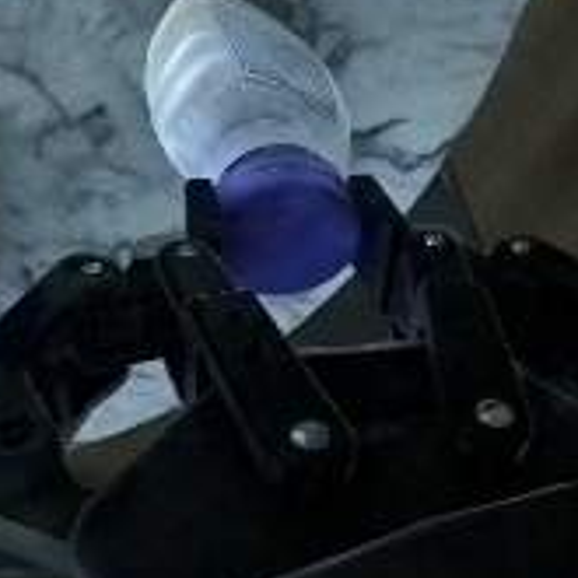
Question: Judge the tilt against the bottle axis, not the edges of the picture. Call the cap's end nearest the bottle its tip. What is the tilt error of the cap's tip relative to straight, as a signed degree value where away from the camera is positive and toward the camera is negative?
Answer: -8°
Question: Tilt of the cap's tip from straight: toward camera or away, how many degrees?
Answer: Toward, 8°
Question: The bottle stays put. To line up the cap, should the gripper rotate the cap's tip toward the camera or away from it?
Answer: Rotate the tip 8° away from the camera.
